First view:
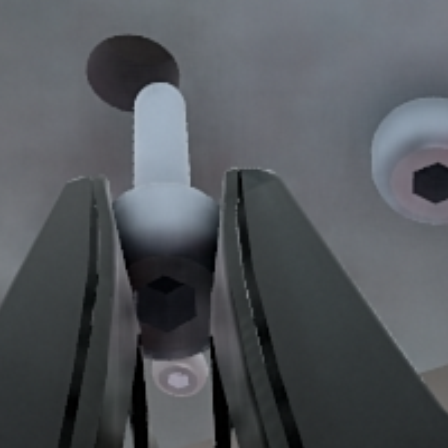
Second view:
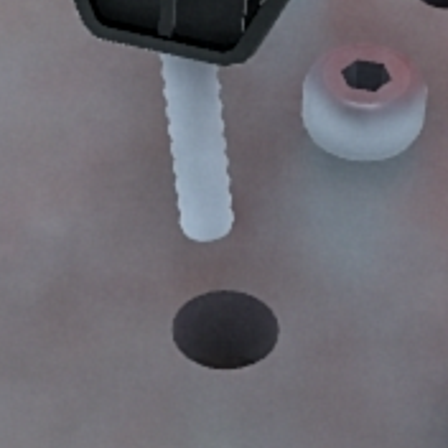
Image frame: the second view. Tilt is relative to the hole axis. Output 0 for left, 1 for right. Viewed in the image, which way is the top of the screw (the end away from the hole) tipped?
0
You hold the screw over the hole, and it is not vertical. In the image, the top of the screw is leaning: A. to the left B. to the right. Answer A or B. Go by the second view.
A
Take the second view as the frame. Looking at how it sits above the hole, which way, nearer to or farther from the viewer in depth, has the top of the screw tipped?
Away from the viewer
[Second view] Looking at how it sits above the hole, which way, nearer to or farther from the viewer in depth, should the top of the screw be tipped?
Toward the viewer
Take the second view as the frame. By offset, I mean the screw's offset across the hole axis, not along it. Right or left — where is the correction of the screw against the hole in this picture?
Right
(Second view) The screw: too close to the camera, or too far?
Too far
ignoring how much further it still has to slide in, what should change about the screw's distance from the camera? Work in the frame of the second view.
make it closer
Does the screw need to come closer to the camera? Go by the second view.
Yes.
